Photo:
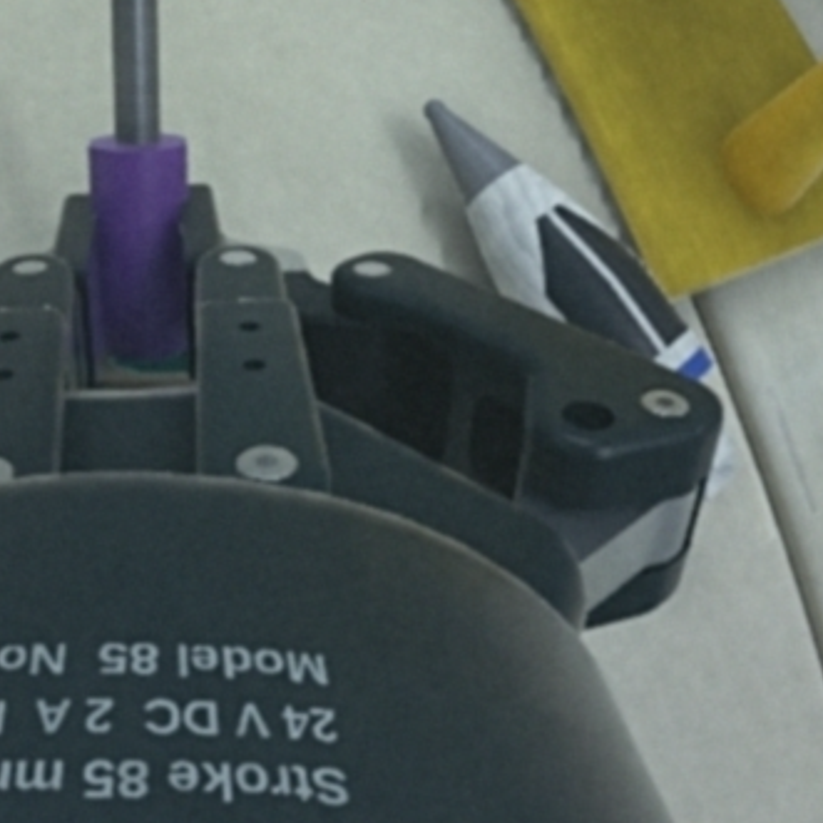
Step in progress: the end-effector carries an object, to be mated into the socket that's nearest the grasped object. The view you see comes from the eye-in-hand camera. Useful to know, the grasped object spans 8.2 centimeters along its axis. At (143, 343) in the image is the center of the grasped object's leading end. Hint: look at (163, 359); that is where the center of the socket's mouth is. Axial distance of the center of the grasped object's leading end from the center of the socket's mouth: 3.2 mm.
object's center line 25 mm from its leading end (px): (139, 212)
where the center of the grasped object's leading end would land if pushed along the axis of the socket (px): (143, 359)
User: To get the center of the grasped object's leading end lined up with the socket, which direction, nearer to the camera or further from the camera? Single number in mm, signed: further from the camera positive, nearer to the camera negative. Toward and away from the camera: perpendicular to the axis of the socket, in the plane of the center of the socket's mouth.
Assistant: -0.1
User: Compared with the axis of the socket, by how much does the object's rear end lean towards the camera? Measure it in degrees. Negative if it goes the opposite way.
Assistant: 9
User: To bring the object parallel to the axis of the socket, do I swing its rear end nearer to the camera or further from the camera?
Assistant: further
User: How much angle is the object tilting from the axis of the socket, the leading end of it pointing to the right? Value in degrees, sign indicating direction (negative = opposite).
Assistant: 1
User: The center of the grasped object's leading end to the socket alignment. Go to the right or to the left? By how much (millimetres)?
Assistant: 3.8 mm right
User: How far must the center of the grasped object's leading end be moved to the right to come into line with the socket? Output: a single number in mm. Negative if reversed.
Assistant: 3.8
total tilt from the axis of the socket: 10°
